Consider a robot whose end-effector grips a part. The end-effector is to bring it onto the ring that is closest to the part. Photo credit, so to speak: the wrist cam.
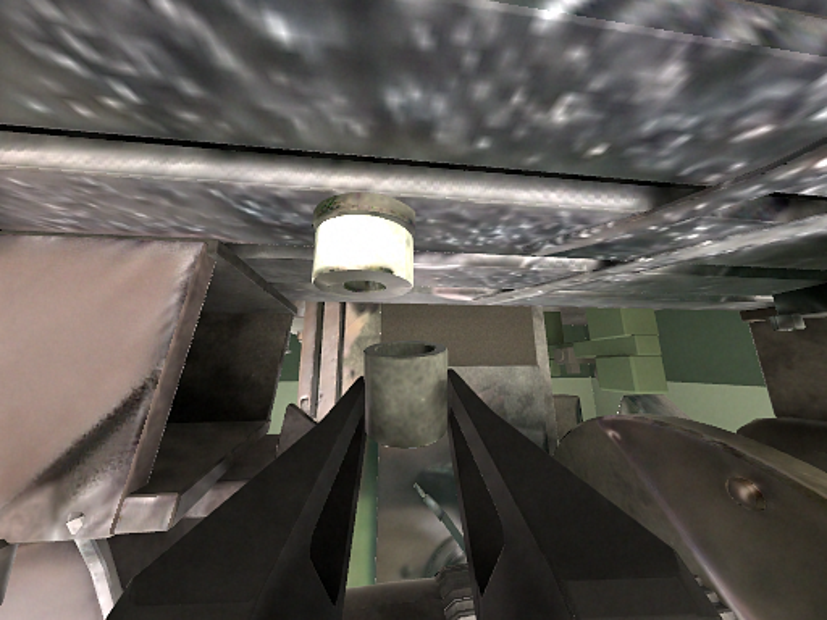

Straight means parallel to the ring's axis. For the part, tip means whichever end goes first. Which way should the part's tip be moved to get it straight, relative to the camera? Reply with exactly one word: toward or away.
away
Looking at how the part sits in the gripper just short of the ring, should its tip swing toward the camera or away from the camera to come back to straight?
Its tip should swing 16° away from the camera.
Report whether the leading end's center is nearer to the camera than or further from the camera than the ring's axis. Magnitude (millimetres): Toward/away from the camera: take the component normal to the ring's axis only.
Further, 3.6 mm
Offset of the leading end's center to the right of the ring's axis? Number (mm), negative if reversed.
17.3
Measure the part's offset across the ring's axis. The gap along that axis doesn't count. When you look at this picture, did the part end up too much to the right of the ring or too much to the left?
right
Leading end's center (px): (405, 347)
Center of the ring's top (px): (364, 287)
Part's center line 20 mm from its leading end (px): (406, 395)
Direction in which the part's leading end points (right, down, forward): [-0.01, -1.00, -0.07]
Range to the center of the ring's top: 10.8 cm
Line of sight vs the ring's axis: 73 degrees
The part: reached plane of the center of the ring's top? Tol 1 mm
No
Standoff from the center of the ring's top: 24.3 mm
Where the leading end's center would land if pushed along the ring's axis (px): (405, 290)
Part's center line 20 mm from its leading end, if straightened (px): (405, 399)
